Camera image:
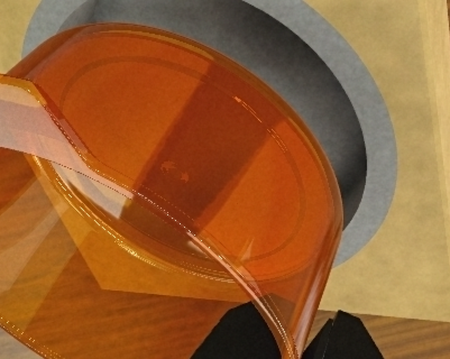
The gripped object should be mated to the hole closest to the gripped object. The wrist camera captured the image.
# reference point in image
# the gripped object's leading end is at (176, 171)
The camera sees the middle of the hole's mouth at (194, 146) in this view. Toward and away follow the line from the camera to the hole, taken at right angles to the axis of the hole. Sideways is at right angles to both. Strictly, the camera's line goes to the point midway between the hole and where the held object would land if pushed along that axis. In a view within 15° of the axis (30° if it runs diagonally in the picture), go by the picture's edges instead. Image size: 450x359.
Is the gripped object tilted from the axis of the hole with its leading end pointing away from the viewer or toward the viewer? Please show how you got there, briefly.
Leading end at (176, 171)
30 mm back along its center line: (110, 270)
If it were straight, that would be at (114, 264)
The difference has a component of 8.2 px away from the viewer
At about 2.73 px/mm, that's 8.2 / 2.73 = 3.0 mm
Its back end leans asin(3.0 / 30) = 6° that way, so its leading end points toward the viewer
Answer: toward
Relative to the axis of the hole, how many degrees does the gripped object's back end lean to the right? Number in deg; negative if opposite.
0
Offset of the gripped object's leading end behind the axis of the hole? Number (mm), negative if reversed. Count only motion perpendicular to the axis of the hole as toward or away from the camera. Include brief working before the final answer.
Leading end at (176, 171), hole at (194, 146)
Gap along the axis ≈ 15.9 mm
Pushed straight in, it lands at (202, 131)
Its miss has a component of 16.6 px toward the viewer
Scale that way ≈ 2.86 px/mm
Offset = 16.6 / 2.86 = 5.8 mm
Answer: -5.8
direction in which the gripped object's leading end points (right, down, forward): [0.39, -0.68, 0.62]
